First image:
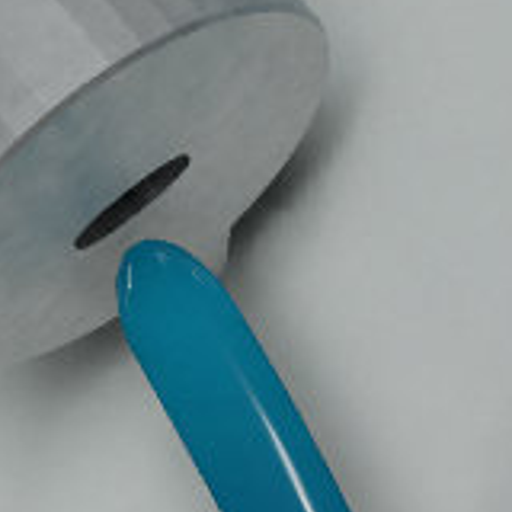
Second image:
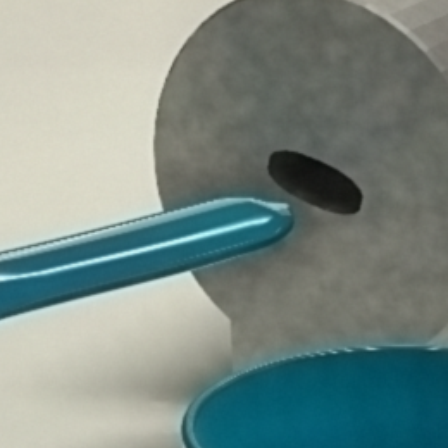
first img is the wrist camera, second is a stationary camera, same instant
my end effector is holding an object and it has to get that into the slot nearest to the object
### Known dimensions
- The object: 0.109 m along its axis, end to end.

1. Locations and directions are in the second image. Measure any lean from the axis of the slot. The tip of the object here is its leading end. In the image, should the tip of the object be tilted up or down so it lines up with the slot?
up
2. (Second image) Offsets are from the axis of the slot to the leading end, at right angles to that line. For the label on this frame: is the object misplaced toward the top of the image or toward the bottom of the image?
Bottom
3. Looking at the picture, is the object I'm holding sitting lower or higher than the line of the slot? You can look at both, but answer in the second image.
lower
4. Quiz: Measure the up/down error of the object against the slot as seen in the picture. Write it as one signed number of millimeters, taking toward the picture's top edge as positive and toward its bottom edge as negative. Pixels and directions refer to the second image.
-1.6 mm
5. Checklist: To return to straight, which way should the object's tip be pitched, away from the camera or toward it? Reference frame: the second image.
The tip should be pitched 8° away from the camera.
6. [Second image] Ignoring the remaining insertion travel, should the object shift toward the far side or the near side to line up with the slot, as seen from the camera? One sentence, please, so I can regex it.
It should shift toward the near side.
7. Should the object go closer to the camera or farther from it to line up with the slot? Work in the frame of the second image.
Closer
